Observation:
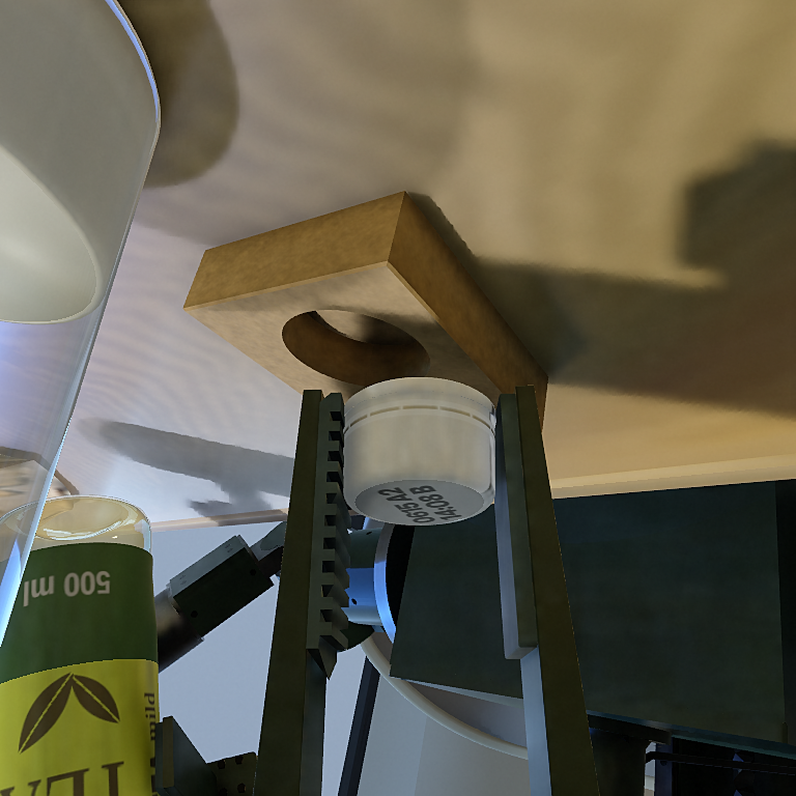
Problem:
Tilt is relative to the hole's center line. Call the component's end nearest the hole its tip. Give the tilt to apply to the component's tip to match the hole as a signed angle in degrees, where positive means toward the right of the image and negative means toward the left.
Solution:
+10°
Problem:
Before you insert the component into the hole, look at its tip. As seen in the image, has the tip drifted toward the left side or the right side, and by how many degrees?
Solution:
The left side, 10 degrees
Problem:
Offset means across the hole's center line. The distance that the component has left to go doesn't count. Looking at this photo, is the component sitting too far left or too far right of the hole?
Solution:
It's sitting too far right.
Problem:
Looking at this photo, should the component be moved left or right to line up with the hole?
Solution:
It should be moved left.
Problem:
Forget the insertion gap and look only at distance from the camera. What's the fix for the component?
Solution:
Move it away from the camera.
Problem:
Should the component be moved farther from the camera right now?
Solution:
Yes
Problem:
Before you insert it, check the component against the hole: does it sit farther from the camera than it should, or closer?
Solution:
Closer
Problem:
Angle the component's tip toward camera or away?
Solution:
toward
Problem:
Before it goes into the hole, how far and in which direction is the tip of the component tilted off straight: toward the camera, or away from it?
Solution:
6° away from the camera
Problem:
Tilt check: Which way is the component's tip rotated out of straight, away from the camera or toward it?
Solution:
The tip is rotated 6° away from the camera.
